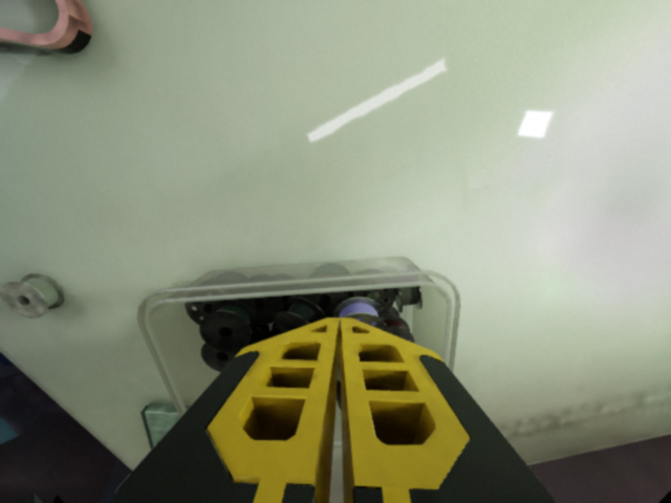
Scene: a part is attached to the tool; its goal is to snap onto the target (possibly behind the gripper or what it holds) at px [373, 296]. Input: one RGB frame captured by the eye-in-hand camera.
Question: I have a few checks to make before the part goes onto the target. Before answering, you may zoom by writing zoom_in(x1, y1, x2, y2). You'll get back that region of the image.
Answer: zoom_in(290, 230, 430, 370)
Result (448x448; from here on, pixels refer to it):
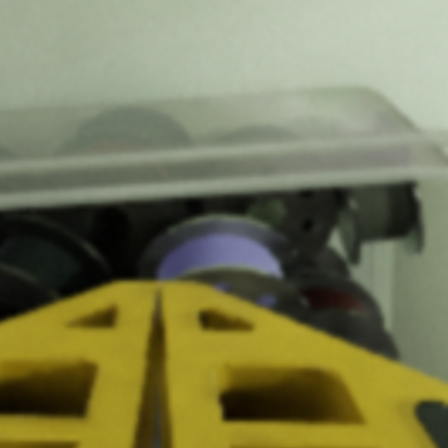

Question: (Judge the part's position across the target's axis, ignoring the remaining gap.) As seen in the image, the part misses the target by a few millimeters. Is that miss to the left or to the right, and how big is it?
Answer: To the left, 7.9 mm

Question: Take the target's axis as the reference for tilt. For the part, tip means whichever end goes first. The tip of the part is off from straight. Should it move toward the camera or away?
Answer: away

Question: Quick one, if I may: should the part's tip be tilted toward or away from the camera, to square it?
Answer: Away

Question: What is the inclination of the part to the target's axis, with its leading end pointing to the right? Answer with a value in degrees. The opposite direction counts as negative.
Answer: 2

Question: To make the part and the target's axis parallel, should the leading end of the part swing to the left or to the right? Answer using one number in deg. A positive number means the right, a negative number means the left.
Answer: -2

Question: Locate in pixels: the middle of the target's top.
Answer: [266, 214]

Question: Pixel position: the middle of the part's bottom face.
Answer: [218, 275]

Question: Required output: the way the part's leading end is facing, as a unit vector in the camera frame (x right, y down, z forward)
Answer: [0.00, -0.53, 0.85]

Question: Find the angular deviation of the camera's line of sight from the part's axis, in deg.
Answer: 47°

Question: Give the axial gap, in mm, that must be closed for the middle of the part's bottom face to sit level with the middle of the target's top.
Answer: 13.6 mm

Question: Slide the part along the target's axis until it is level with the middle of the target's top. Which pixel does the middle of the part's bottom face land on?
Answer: [211, 219]
